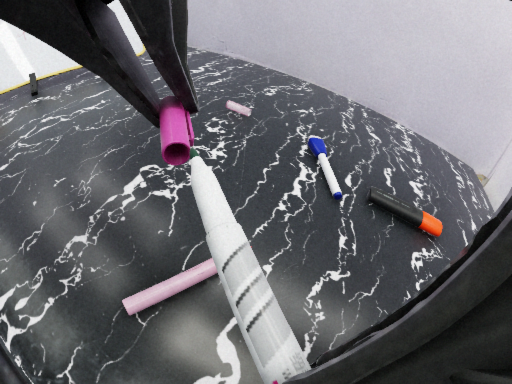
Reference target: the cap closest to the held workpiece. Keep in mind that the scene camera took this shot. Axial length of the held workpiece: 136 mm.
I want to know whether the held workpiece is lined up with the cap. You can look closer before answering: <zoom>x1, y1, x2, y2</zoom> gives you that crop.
<zoom>120, 100, 250, 230</zoom>
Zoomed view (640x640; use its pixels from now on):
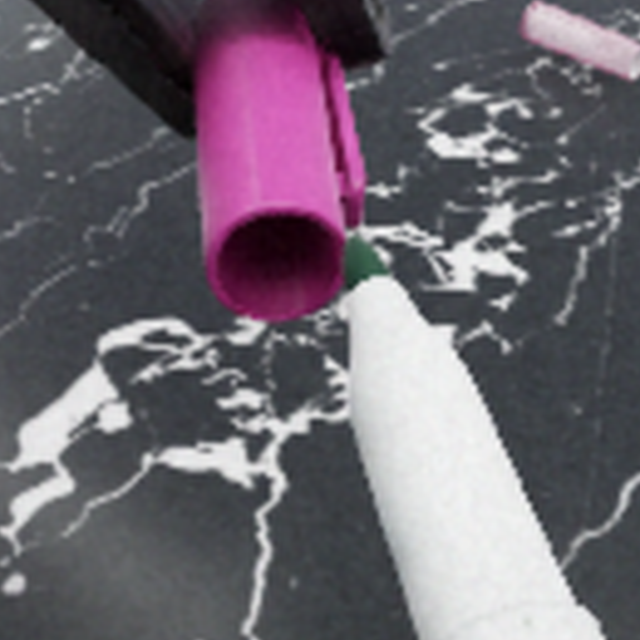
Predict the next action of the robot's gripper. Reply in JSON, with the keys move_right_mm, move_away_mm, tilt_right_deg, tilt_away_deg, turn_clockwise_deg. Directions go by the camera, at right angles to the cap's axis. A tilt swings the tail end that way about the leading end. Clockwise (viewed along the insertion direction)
{"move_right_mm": -5.8, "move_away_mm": 2.4, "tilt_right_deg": -5, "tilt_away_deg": -3, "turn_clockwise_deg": 0}
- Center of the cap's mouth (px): [278, 266]
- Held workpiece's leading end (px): [353, 239]
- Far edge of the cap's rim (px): [287, 314]
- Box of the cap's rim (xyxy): [217, 214, 340, 315]
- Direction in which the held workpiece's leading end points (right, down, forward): [-0.39, -0.72, 0.58]
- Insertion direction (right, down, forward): [-0.31, -0.70, 0.64]
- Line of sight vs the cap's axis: 37°
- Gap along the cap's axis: 0.17 cm
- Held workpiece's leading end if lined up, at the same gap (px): [279, 280]
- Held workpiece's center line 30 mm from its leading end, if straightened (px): [428, 561]
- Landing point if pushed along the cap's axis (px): [350, 226]
